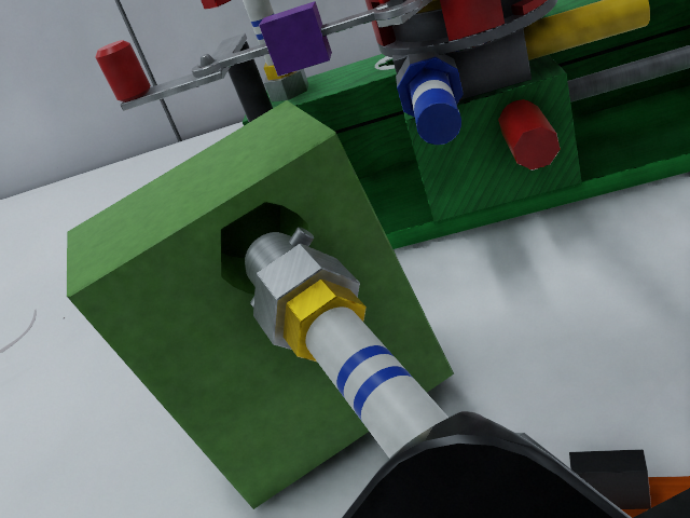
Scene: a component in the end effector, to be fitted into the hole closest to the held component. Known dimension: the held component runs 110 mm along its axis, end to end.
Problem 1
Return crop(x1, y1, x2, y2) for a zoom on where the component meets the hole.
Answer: crop(120, 120, 510, 510)
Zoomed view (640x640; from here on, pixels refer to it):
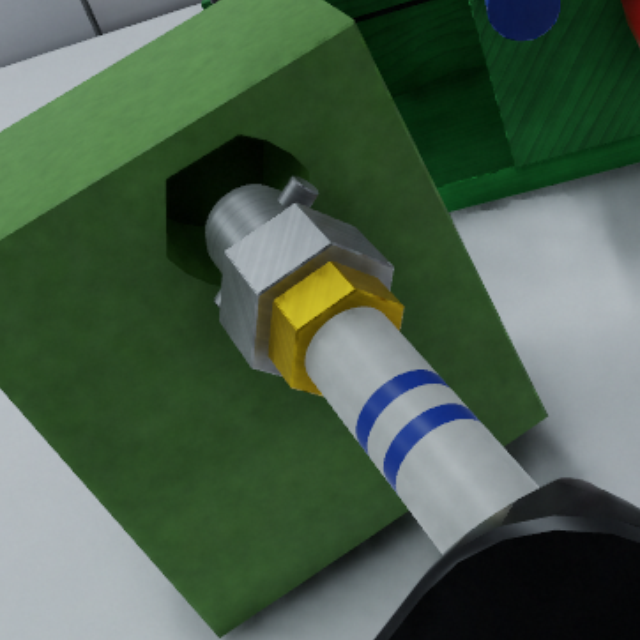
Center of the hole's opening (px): x=238, y=214
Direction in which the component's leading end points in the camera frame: [-0.49, -0.50, 0.72]
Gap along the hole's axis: 3 mm
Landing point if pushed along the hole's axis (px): x=240, y=214
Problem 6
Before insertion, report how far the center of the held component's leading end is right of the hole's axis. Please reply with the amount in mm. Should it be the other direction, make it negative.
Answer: 0
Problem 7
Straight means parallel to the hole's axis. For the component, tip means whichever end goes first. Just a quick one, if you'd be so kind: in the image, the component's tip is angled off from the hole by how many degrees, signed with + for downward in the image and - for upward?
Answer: -9°
